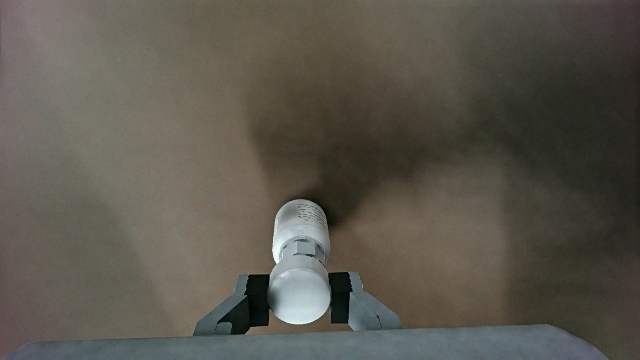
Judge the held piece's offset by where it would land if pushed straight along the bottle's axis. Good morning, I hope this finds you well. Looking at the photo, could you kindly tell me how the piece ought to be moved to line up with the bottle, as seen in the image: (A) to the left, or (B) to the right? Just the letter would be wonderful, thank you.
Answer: B

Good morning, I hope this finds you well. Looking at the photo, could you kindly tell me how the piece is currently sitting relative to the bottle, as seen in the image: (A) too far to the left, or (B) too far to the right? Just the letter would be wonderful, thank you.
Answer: A

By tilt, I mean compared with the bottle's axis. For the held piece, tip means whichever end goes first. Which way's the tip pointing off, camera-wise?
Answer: Away from the camera.

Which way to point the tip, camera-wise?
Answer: Toward the camera.

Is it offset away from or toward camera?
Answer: Toward

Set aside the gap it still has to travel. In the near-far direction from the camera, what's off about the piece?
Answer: It's too near the camera.
